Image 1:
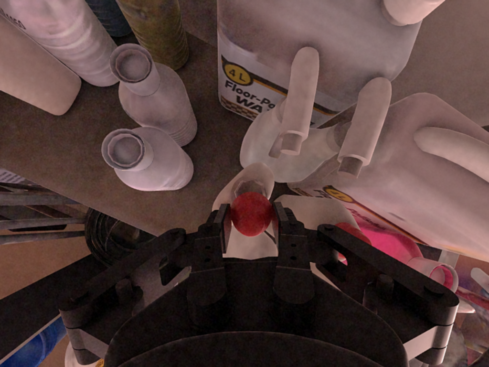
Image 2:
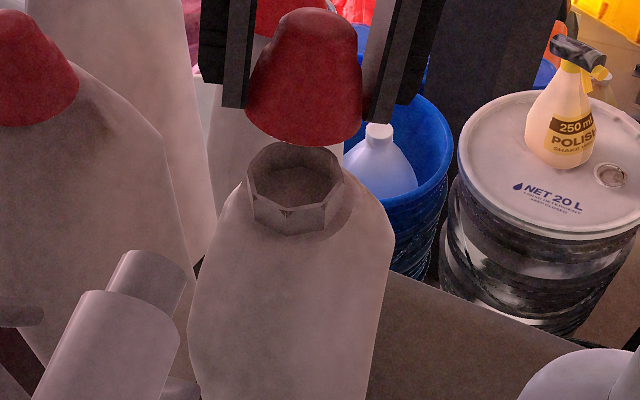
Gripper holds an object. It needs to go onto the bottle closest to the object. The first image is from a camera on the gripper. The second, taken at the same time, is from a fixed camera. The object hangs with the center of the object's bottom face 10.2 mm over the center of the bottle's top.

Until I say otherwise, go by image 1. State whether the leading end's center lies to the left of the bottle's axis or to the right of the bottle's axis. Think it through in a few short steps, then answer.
Leading end at (251,212), bottle at (251,194)
Gap along the axis ≈ 10.2 mm
Pushed straight on, it lands at (249,211)
Its miss has a component of 2.0 px to the left
Scale that way ≈ 1.13 px/mm
Offset = 2.0 / 1.13 = 1.8 mm
Answer: left
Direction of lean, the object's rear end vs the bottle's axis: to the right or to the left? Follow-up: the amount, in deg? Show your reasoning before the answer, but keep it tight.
Leading end at (251,212)
20 mm back along its center line: (251,219)
If it were straight, that would be at (255,215)
The difference has a component of 4.5 px to the left
At about 1.36 px/mm, that's 4.5 / 1.36 = 3.3 mm
Its rear end leans asin(3.3 / 20) = 9° that way, so its leading end points to the right
Answer: 9° left
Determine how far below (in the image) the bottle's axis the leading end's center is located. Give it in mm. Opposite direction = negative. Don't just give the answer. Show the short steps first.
Leading end at (251,212), bottle at (251,194)
Gap along the axis ≈ 10.2 mm
Pushed straight on, it lands at (249,211)
Its miss has a component of 17.2 px toward the bottom of the picture
Scale that way ≈ 1.14 px/mm
Offset = 17.2 / 1.14 = 15.1 mm
Answer: 15.1
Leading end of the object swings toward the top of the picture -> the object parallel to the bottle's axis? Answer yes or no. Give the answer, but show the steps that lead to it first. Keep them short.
Leading end at (251,212)
20 mm back along its center line: (251,219)
If it were straight, that would be at (255,215)
The difference has a component of 3.9 px toward the bottom of the picture
At about 1.38 px/mm, that's 3.9 / 1.38 = 2.8 mm
Its rear end leans asin(2.8 / 20) = 8° that way, so its leading end points toward the top of the picture
Answer: no
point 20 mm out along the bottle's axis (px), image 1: (255,194)
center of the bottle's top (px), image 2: (295,173)
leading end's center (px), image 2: (302,111)
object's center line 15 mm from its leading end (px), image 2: (311,66)
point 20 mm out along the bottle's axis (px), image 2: (294,122)
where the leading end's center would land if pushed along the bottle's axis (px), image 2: (302,136)
